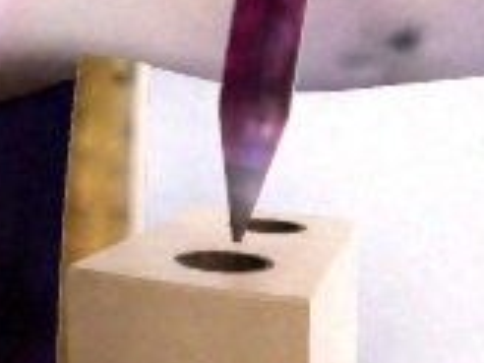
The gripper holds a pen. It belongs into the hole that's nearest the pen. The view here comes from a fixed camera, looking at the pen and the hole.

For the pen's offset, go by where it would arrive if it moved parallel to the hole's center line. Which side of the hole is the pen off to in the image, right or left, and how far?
Right, 1.2 mm

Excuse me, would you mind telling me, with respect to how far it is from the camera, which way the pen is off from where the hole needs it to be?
Too far from the camera

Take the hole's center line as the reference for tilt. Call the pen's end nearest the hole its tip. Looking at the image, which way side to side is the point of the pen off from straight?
Left

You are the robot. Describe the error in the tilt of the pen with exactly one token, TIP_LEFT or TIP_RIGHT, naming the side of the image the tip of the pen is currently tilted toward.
TIP_LEFT

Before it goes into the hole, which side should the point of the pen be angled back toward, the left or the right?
It should be angled back toward the right.
